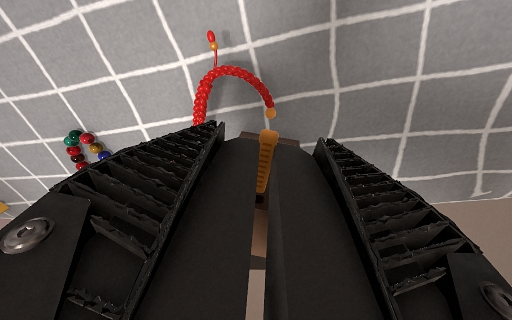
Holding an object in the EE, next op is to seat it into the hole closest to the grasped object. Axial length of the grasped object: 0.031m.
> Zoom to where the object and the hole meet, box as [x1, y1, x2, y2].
[210, 120, 310, 220]
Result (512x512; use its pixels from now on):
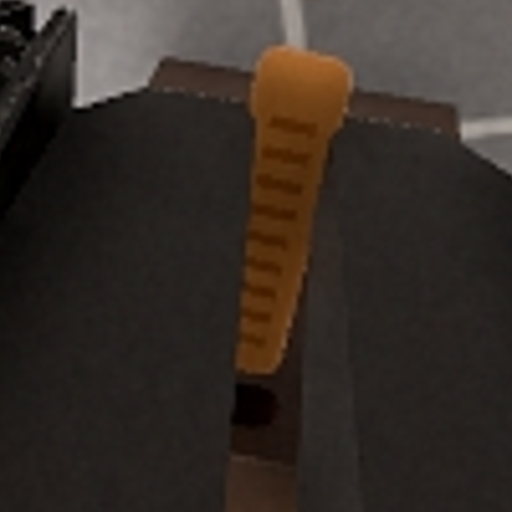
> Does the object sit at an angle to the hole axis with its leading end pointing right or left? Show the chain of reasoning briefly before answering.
Leading end at (239, 363)
30 mm back along its center line: (307, 60)
If it were straight, that would be at (283, 57)
The difference has a component of 24.8 px right
At about 13.51 px/mm, that's 24.8 / 13.51 = 1.8 mm
Its tail end leans asin(1.8 / 30) = 3° that way, so its leading end points left
Final answer: left
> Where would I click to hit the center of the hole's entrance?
(232, 402)
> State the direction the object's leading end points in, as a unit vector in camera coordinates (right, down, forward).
[-0.17, 0.83, 0.53]
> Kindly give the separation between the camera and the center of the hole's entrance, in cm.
8.8 cm
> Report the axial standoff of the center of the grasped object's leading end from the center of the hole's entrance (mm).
2.7 mm
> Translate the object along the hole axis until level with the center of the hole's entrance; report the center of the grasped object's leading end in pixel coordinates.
(236, 384)
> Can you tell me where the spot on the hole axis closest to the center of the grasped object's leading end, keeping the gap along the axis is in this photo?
(235, 380)
